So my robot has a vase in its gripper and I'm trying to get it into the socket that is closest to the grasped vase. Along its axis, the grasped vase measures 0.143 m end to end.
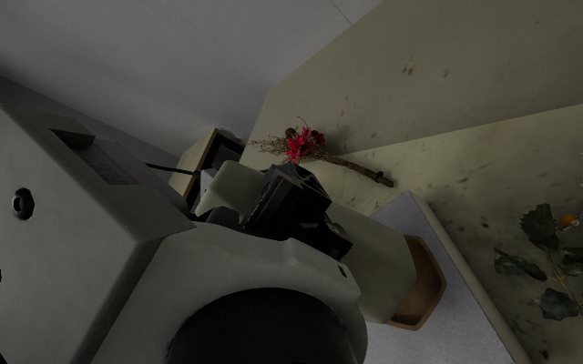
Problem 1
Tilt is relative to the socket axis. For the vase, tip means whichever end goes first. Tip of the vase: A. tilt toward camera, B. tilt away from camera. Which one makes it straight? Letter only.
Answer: B

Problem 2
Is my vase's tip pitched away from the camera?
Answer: No.

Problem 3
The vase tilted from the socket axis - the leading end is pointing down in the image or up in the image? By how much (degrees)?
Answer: 7° down

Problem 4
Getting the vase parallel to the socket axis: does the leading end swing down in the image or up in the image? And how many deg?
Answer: 7° up

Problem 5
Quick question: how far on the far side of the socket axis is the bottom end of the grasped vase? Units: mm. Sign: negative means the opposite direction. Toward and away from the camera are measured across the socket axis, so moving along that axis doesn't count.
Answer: -8.4
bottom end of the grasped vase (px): (377, 275)
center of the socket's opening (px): (394, 277)
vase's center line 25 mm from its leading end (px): (352, 261)
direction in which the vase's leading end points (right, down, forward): [0.84, 0.50, 0.22]
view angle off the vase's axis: 51°
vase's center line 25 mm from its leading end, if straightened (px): (357, 267)
